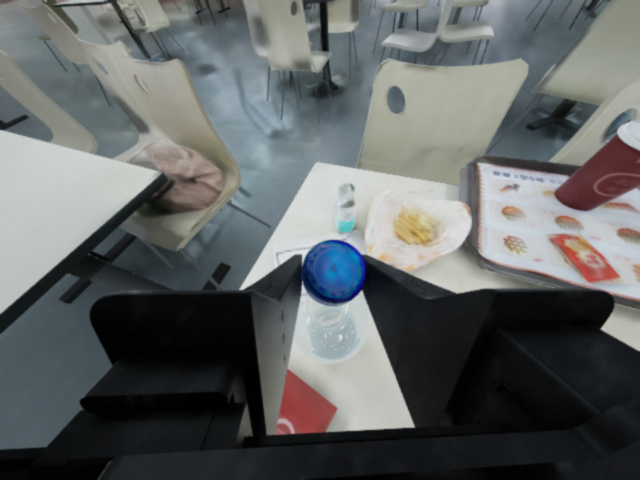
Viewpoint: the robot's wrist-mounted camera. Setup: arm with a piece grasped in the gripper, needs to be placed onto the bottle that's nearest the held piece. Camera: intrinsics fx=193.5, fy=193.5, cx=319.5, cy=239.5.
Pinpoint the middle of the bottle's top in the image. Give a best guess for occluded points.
[325, 301]
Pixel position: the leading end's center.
[331, 275]
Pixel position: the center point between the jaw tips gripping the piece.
[326, 263]
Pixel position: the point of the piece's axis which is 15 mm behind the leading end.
[335, 268]
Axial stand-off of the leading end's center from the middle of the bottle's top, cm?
Unclear from nearly end-on: about 1.50 to 2.90 cm. A side view would help.
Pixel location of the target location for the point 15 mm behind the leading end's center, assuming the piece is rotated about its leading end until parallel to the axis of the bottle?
[330, 264]
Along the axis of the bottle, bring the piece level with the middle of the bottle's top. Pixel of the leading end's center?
[332, 289]
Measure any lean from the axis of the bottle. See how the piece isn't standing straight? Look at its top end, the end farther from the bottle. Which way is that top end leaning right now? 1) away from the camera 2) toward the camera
2
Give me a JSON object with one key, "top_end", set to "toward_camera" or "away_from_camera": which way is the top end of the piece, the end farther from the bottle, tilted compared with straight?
{"top_end": "toward_camera"}
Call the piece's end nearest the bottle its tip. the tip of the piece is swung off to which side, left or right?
left
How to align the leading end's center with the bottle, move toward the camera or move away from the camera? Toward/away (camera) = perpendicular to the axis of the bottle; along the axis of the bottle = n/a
Toward
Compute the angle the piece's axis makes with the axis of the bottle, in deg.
12.4°
